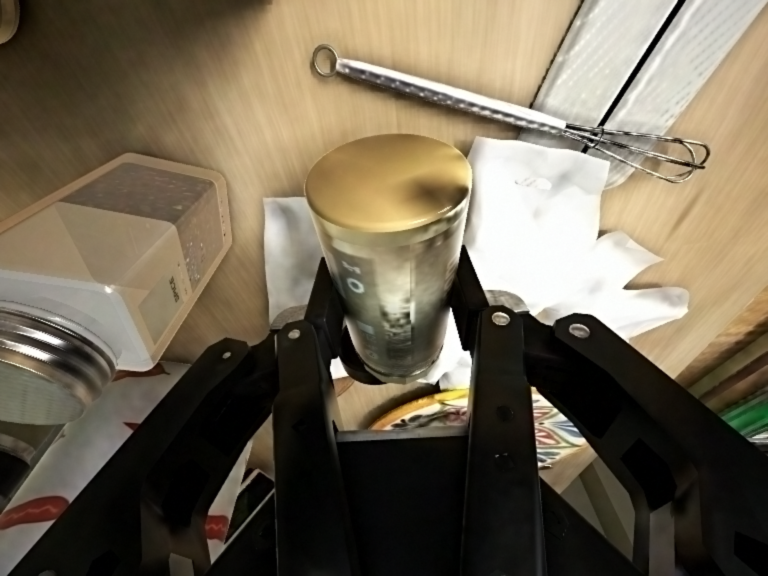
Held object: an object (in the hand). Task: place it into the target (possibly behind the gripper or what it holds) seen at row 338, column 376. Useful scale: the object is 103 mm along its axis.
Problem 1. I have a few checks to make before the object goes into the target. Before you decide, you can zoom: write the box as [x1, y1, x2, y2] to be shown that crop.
[160, 10, 630, 480]
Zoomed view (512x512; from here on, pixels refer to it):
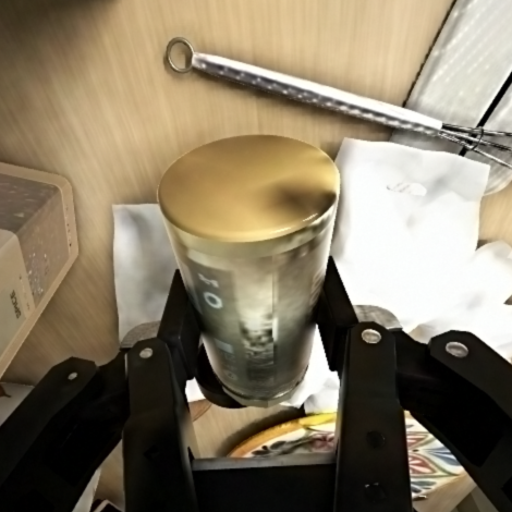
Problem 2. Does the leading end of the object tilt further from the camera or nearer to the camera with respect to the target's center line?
further
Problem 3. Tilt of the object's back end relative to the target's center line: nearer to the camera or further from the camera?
nearer
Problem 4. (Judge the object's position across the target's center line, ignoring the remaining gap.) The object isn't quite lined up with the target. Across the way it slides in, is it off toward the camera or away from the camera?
toward
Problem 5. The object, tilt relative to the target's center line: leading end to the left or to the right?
left
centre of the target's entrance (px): (236, 357)
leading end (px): (260, 364)
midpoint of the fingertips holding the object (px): (254, 279)
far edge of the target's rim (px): (231, 330)
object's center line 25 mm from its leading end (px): (258, 338)
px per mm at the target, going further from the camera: 1.3
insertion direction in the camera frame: [0.15, 0.77, 0.62]
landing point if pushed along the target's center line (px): (263, 378)
